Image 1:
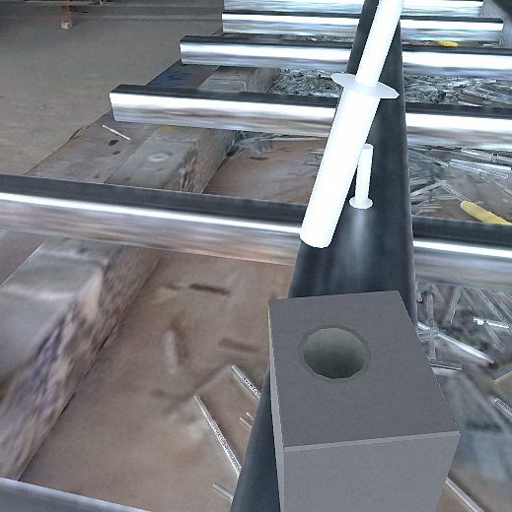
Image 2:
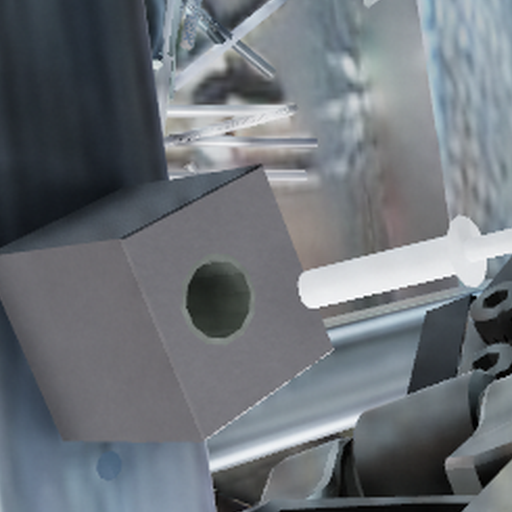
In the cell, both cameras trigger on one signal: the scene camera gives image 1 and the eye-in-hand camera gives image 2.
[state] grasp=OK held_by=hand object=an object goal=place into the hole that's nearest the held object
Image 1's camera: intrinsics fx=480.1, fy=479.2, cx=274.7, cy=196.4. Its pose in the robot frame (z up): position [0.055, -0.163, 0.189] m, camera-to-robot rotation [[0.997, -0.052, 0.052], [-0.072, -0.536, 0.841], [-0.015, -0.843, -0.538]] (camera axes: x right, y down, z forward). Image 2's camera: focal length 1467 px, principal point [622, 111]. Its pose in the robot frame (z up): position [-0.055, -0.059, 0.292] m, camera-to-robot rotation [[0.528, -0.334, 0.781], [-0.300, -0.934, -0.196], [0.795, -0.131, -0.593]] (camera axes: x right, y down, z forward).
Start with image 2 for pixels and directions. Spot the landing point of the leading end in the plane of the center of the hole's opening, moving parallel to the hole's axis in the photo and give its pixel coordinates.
[193, 299]

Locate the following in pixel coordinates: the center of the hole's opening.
[218, 298]

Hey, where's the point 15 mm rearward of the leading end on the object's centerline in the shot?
[406, 265]

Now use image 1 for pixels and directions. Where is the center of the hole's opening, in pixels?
[334, 352]

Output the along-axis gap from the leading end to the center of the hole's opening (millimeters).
24 mm

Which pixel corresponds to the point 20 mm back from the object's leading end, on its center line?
[354, 115]

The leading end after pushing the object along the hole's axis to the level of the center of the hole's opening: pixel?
[310, 345]

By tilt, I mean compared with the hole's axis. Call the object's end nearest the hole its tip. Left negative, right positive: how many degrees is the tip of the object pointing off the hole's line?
-13°

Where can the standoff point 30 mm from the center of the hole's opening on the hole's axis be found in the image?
[344, 211]

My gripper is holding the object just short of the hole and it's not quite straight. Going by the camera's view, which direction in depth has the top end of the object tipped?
Away from the camera

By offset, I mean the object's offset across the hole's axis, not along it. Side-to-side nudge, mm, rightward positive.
4 mm

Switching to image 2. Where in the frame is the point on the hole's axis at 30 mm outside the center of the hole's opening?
[365, 286]

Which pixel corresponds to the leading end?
[310, 289]

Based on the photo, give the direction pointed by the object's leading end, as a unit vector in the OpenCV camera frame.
[-0.89, 0.25, 0.39]

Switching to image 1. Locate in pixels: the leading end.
[314, 238]

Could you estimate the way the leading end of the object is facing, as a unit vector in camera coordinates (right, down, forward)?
[-0.22, 0.85, 0.48]

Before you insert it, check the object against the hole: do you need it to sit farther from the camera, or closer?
Closer

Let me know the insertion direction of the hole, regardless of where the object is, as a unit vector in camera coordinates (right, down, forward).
[0.02, 0.84, 0.54]

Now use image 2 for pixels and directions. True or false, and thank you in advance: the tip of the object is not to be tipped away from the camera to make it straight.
False
